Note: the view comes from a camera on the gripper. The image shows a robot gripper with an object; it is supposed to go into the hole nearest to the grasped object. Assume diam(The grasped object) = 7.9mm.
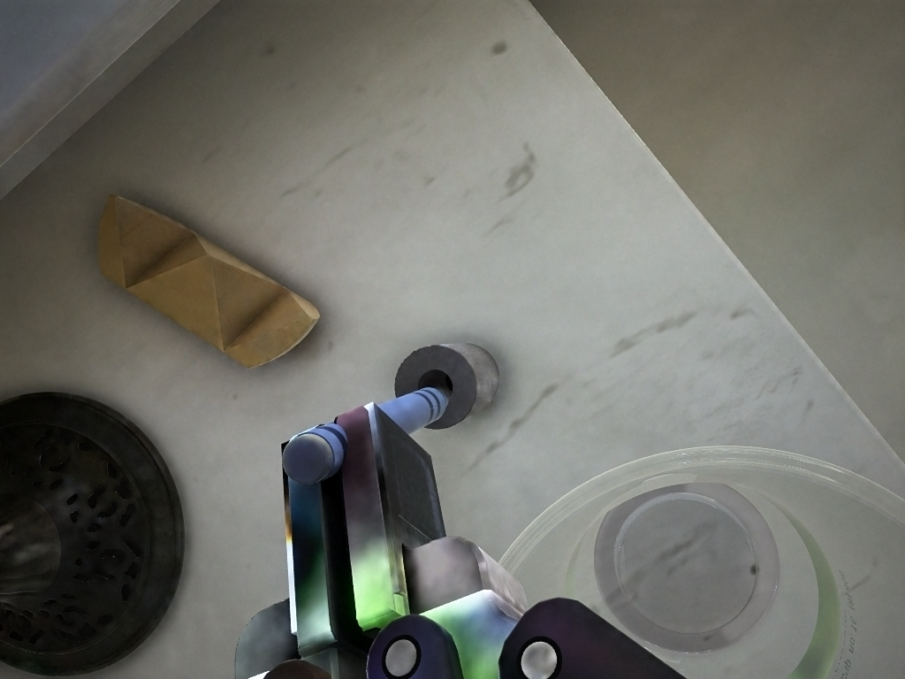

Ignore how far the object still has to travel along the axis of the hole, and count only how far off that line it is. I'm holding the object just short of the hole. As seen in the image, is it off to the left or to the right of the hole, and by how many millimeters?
To the right, 3.3 mm
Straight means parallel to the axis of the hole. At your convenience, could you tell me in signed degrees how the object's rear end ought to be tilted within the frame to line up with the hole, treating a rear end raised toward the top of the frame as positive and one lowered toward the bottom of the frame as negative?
+2°
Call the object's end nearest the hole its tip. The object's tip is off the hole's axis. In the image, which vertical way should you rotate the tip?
Down
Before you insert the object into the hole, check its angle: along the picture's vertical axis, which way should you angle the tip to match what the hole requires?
Down
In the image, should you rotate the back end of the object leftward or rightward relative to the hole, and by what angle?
Rightward, 4°
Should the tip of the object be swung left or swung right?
It should be swung left.
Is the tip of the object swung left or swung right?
It's swung right.
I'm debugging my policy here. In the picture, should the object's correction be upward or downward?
Upward
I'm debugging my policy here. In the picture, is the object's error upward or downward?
Downward
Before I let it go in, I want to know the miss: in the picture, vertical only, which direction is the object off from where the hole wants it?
Down
